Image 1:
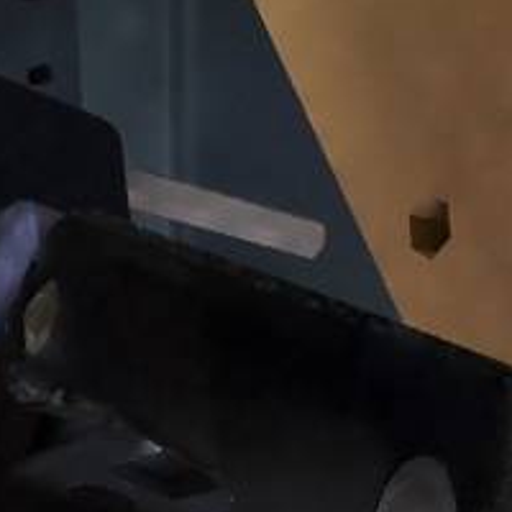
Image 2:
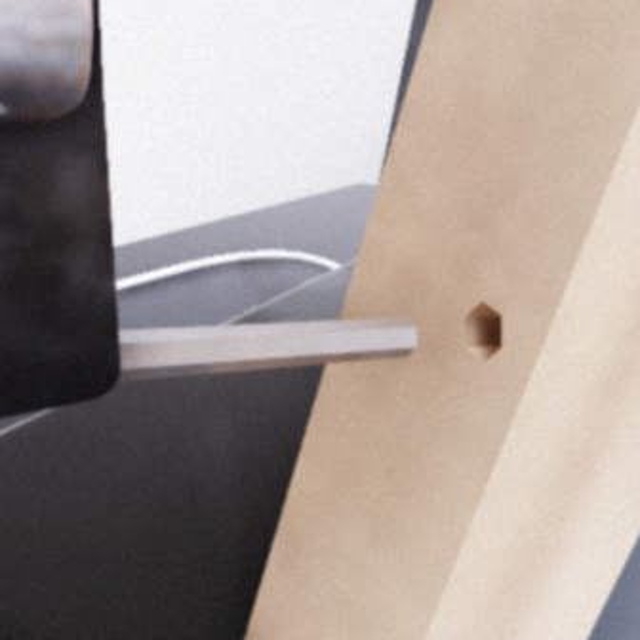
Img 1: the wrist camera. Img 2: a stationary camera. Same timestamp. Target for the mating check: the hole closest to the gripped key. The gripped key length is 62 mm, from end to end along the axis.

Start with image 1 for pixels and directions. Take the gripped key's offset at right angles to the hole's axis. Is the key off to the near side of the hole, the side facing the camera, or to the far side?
far
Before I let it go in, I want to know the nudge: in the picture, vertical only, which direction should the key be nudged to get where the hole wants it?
Up
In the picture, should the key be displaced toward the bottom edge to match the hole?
No
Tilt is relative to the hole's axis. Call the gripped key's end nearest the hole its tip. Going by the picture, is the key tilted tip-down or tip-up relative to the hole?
tip-down
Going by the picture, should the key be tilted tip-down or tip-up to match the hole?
tip-up
